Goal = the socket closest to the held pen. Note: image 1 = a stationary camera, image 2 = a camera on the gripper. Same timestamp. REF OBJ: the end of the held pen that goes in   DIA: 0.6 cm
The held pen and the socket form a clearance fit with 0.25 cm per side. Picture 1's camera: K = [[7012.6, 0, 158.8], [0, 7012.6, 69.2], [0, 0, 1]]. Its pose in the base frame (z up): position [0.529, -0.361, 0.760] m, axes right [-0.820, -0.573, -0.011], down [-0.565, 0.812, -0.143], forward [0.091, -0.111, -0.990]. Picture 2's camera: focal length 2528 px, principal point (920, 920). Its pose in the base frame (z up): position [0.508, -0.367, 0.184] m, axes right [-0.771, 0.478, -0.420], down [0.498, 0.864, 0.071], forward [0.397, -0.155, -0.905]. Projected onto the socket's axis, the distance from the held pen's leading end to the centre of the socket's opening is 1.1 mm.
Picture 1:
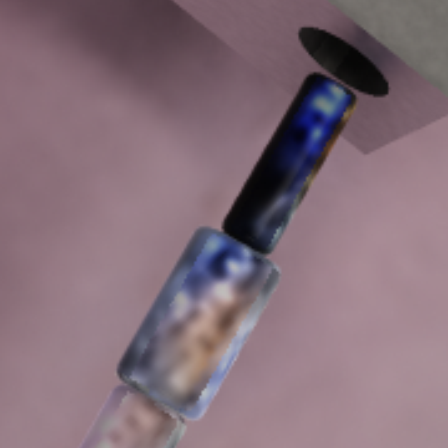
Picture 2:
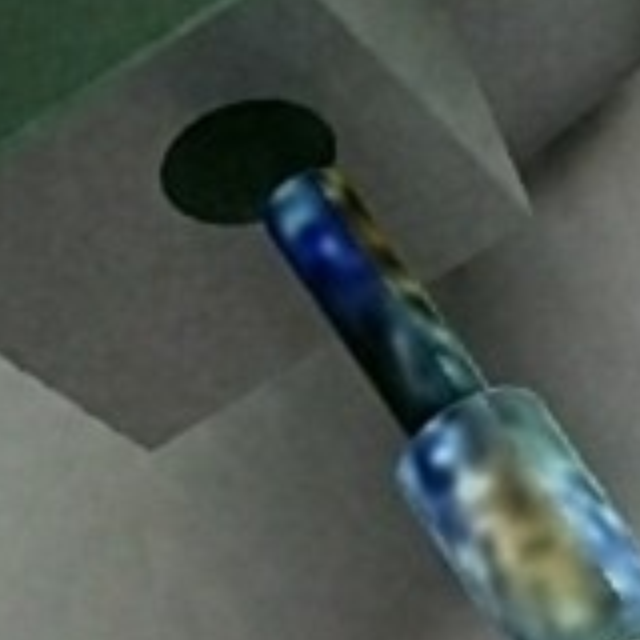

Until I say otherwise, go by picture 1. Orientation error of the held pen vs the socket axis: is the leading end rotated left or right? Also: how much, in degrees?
6° left

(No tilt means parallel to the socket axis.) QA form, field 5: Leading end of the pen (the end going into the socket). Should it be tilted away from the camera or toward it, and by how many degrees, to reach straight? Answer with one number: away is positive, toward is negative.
14°

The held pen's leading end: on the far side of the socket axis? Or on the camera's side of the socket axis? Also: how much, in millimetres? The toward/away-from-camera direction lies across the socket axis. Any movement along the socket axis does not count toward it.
3.3 mm to the far side

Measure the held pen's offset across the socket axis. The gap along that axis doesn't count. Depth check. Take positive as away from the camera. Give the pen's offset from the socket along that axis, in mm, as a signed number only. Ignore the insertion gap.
+3.3
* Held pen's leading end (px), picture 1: (336, 82)
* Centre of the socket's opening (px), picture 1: (343, 61)
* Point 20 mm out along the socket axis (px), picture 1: (233, 214)
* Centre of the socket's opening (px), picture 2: (249, 164)
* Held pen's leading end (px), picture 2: (298, 193)
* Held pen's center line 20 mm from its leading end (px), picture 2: (468, 442)
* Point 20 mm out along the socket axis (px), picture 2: (348, 420)
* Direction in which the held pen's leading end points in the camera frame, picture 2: [-0.56, -0.81, 0.15]
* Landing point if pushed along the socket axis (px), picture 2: (292, 179)
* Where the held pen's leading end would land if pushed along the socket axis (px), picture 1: (342, 73)
